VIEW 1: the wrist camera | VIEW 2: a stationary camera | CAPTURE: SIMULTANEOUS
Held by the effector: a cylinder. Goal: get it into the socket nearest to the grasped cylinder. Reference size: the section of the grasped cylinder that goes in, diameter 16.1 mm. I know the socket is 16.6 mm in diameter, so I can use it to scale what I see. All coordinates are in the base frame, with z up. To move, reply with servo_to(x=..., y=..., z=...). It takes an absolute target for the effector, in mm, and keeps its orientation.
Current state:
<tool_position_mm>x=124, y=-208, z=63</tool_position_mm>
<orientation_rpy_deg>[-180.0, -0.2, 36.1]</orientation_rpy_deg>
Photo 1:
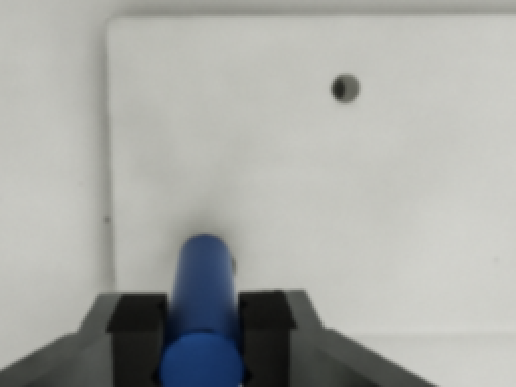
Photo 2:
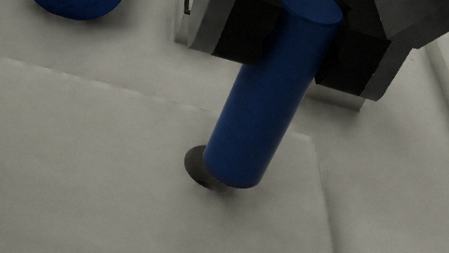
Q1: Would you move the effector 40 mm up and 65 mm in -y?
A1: servo_to(x=124, y=-273, z=103)
